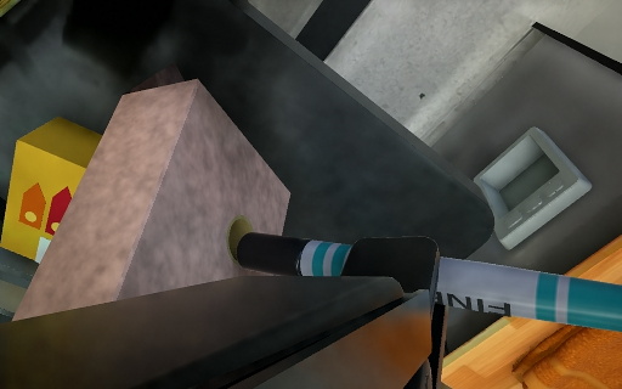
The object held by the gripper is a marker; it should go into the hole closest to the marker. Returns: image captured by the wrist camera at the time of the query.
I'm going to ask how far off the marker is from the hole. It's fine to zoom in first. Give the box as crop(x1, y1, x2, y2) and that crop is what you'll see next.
crop(160, 170, 350, 360)
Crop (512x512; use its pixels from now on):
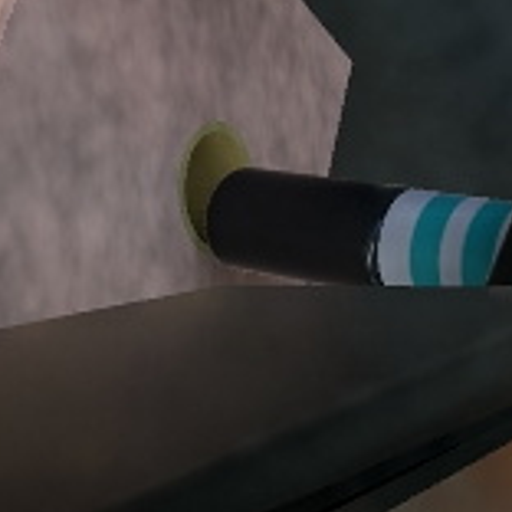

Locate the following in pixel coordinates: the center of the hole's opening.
(218, 189)

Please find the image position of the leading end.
(233, 216)

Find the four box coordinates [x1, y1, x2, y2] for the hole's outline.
[184, 131, 249, 247]

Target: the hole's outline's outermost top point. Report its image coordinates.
(218, 130)

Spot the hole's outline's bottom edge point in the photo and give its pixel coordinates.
(218, 247)

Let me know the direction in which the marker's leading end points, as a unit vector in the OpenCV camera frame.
[-0.83, -0.04, 0.56]

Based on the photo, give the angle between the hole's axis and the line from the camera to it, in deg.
57 degrees

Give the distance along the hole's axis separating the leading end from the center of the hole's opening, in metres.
0.0051 m

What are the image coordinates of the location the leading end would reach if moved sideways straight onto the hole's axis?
(252, 187)

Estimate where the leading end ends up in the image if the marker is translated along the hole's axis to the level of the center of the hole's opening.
(198, 216)

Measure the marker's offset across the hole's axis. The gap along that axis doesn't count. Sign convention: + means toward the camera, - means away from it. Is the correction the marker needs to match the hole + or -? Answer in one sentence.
The correction is -.

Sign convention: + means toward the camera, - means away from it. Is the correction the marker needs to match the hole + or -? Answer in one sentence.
The correction is -.

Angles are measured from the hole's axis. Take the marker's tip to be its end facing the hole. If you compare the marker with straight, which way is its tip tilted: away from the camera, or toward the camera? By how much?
Away from the camera, 9 degrees

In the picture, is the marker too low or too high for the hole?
It's too low in the picture.

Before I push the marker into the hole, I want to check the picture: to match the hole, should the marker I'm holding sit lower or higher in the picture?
higher

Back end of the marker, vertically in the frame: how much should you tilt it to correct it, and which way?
7°, up

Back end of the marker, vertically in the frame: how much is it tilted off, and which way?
7°, down
